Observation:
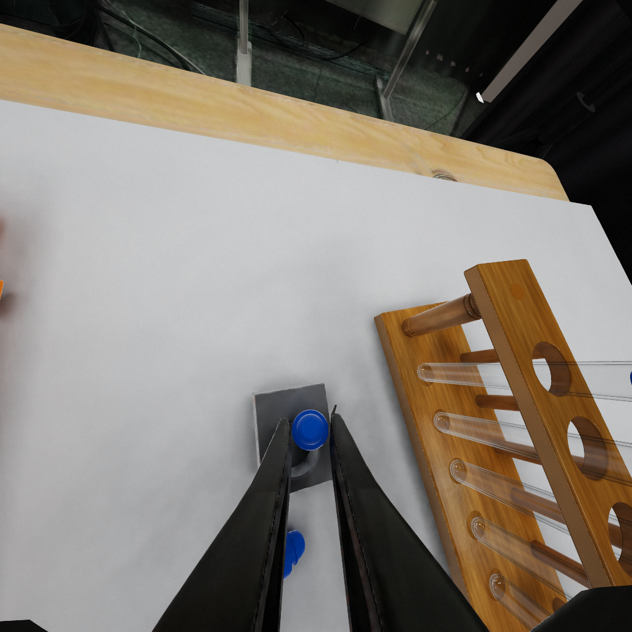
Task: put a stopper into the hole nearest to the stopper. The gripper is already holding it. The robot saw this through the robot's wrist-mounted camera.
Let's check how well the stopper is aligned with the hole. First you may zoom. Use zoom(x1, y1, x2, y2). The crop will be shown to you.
zoom(250, 350, 400, 500)
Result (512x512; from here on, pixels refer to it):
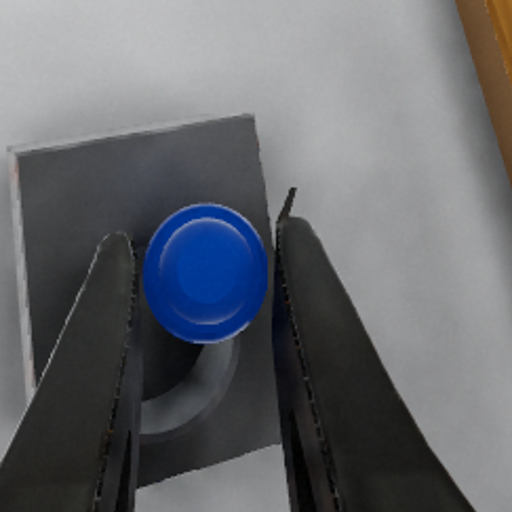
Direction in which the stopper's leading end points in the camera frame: [-0.04, 0.46, 0.89]
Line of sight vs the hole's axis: 18.1°
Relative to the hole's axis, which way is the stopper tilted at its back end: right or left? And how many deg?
14.4° left
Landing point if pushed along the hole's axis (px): x=197, y=267
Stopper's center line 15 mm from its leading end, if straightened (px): x=239, y=295
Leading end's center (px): x=205, y=272
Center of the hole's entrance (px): x=156, y=340
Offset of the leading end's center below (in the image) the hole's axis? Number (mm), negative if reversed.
-8.6
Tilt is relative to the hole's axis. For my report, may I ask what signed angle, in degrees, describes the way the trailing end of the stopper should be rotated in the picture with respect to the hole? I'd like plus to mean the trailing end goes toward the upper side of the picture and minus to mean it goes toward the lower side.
-10.4°
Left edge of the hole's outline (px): x=75, y=346
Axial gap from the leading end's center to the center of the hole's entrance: 4.0 mm
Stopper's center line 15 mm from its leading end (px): x=206, y=270
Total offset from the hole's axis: 10.2 mm
